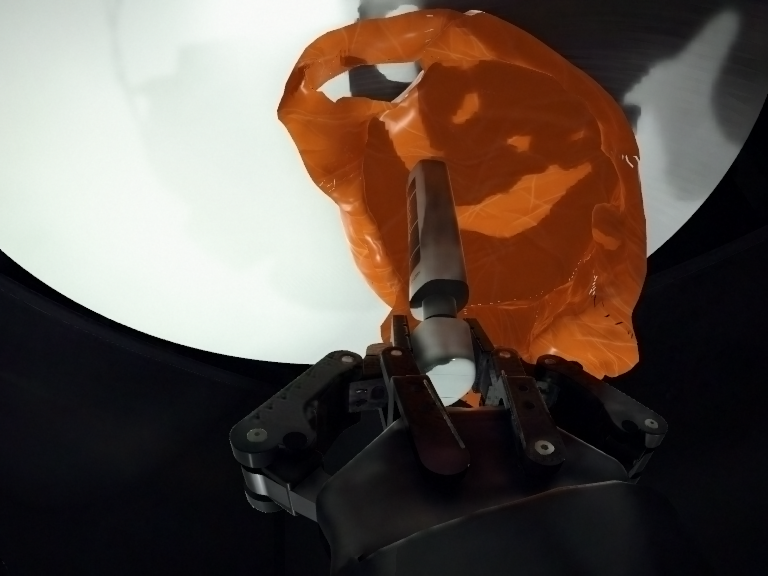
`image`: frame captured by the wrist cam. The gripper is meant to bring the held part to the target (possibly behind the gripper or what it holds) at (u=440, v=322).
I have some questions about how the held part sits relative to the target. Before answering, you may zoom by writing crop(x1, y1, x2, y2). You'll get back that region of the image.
crop(360, 260, 530, 430)
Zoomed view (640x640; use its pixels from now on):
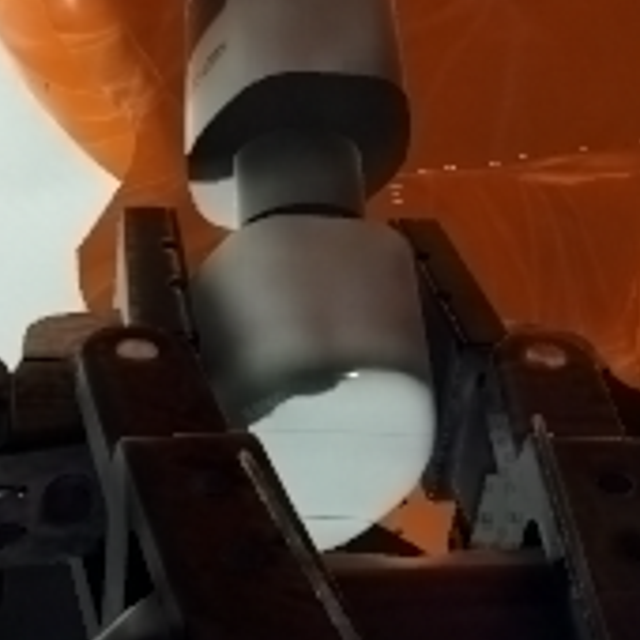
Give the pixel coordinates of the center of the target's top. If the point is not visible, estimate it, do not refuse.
[302, 234]
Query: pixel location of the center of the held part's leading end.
[288, 331]
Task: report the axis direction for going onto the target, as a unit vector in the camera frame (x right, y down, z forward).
[0.02, -0.85, 0.53]
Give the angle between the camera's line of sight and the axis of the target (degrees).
64°
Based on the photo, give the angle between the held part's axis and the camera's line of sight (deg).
55°
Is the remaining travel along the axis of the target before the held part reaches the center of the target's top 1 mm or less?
No
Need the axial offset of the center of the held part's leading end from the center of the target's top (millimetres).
17 mm
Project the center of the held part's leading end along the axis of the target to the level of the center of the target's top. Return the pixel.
[281, 209]
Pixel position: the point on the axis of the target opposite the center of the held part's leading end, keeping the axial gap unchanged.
[309, 352]
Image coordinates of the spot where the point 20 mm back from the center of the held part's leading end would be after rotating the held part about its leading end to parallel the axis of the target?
[295, 484]
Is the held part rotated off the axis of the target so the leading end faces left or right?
Left
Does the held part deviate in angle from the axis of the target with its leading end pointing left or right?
Left
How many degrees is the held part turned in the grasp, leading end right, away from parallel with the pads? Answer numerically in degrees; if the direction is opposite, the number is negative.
0
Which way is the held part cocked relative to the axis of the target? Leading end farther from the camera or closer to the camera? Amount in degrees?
Farther, 13°
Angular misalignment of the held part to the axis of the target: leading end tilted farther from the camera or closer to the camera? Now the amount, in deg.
Farther, 13°
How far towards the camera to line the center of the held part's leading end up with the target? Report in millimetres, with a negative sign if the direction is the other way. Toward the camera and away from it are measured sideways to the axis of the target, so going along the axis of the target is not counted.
-8
